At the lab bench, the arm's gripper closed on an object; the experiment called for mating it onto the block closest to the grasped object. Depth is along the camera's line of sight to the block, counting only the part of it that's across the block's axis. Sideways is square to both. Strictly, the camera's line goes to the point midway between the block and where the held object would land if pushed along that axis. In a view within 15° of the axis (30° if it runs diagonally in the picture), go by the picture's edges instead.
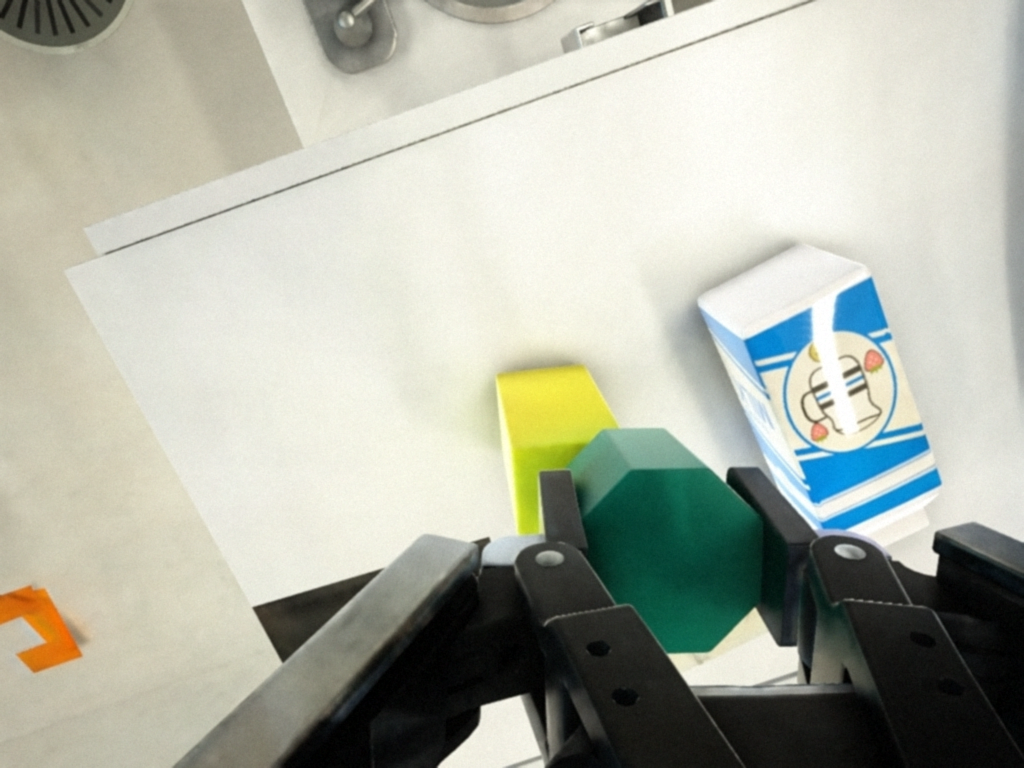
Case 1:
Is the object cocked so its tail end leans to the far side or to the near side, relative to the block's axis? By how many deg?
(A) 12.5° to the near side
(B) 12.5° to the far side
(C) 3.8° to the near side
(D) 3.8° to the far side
A
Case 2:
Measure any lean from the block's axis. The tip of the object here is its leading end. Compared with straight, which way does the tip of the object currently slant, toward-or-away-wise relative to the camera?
Away from the camera
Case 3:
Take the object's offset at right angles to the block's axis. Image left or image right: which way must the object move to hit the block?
Image left
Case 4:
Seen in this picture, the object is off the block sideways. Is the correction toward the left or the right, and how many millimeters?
Toward the left, 13.7 mm
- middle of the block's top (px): (572, 495)
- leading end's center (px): (634, 502)
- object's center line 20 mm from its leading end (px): (651, 529)
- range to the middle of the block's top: 19.2 cm
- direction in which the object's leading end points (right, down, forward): [-0.02, -0.14, 0.99]
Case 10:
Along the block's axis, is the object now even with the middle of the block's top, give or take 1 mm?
no
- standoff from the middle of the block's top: 0.0088 m
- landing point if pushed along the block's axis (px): (626, 485)
